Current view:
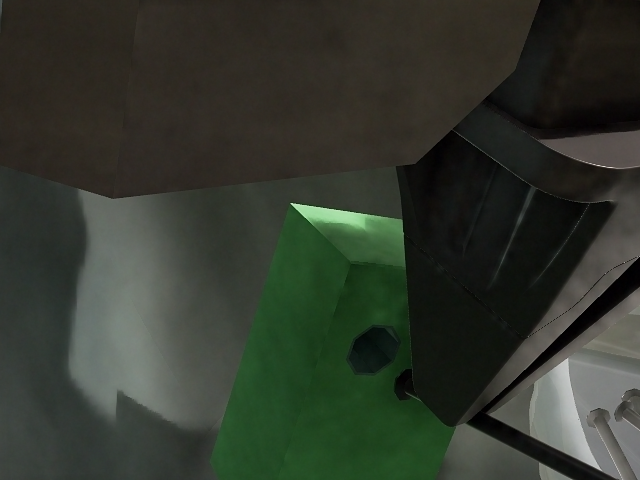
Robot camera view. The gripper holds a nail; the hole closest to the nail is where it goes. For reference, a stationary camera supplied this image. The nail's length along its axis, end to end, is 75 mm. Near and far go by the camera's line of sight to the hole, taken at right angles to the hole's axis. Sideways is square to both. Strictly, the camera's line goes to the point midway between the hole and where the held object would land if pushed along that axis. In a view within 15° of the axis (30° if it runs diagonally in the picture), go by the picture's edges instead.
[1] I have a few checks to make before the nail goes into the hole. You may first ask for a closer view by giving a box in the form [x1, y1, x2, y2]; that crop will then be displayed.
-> [310, 240, 550, 480]
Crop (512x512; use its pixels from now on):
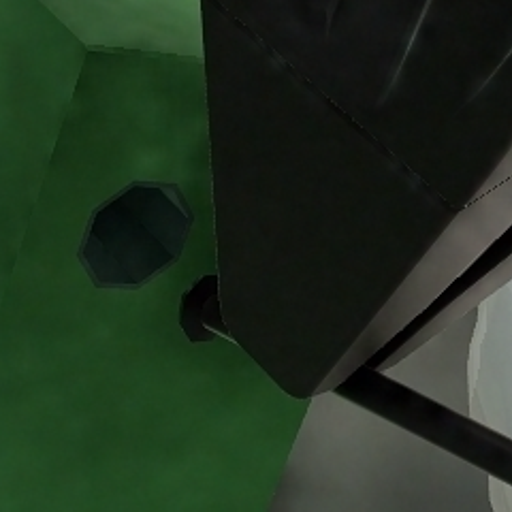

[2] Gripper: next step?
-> Tilt the nail's tail end 15° left, pivoting on its leading end. Then push it straight in.
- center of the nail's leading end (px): (201, 304)
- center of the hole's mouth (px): (136, 235)
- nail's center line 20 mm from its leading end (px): (364, 387)
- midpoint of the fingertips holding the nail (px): (302, 361)
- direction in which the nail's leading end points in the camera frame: [-0.60, -0.22, 0.77]
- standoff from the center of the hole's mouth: 12 mm
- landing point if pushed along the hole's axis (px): (138, 235)
